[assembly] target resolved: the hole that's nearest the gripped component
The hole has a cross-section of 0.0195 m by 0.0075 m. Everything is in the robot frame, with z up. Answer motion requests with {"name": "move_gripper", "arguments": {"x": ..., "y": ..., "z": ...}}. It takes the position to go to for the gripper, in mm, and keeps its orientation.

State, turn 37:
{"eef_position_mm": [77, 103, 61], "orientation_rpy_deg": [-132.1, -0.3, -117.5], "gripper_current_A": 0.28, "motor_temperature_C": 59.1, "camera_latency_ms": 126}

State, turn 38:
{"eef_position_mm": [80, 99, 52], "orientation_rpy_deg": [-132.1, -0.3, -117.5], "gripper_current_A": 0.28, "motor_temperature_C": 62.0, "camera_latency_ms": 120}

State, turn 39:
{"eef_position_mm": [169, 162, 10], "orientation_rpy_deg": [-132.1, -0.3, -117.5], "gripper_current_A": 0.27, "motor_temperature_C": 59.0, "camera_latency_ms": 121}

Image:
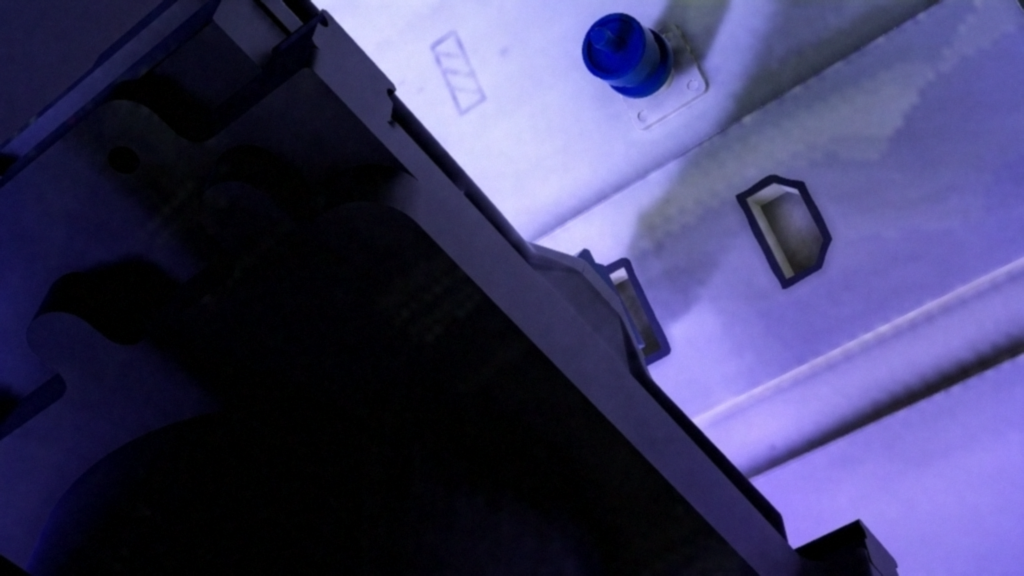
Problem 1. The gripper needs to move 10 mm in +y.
{"name": "move_gripper", "arguments": {"x": 169, "y": 172, "z": 10}}
